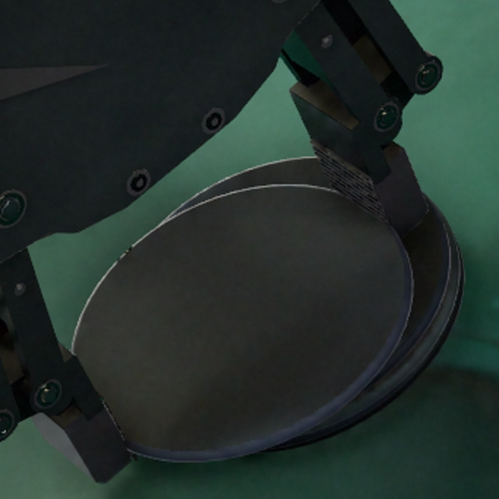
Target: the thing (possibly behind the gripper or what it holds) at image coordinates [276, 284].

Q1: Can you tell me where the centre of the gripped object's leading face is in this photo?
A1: (241, 325)
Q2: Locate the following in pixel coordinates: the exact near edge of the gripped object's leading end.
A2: (298, 441)
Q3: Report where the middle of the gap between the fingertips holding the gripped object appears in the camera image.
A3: (242, 335)
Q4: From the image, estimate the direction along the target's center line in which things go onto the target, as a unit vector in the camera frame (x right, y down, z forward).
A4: [0.34, 0.66, 0.67]
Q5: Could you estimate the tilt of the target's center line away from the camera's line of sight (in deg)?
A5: 45
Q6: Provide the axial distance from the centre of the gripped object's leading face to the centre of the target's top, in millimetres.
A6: 4.1
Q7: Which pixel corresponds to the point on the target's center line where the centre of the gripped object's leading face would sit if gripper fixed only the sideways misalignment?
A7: (269, 269)
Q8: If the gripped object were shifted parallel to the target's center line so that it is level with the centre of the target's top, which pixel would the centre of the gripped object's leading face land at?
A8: (249, 339)
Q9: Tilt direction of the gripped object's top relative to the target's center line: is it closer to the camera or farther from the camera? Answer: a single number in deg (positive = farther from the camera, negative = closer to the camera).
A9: 1
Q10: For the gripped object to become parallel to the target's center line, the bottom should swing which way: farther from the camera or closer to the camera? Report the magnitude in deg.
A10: 1 degree farther
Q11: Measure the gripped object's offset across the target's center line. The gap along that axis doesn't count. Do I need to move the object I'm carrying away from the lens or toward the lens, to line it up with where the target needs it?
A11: I need to move it away from the lens.
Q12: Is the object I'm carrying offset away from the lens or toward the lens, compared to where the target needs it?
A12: It's offset toward the lens.
